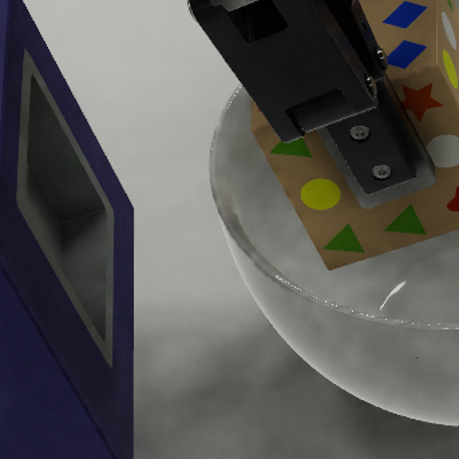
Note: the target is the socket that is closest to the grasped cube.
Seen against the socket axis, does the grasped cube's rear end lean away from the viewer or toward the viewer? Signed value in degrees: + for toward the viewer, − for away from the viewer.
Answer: 2

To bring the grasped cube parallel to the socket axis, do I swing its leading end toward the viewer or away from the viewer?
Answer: Toward

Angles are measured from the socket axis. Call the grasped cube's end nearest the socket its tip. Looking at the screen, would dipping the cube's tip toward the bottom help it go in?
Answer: No

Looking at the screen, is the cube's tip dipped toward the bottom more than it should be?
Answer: Yes

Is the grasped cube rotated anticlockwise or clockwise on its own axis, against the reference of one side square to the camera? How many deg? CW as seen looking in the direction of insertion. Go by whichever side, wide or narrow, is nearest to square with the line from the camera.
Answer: 35° anticlockwise

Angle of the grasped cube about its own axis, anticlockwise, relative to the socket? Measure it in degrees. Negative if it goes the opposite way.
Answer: -4
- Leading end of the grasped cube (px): (287, 144)
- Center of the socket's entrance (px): (68, 207)
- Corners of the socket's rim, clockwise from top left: (31, 70), (107, 209), (105, 345), (24, 205)
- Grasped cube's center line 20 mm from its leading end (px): (354, 121)
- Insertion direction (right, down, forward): [-0.92, 0.27, 0.29]
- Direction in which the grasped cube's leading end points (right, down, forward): [-0.89, 0.30, 0.33]
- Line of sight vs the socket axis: 74°
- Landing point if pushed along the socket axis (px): (67, 208)
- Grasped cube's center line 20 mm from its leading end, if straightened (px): (355, 123)
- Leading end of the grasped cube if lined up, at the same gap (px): (287, 142)
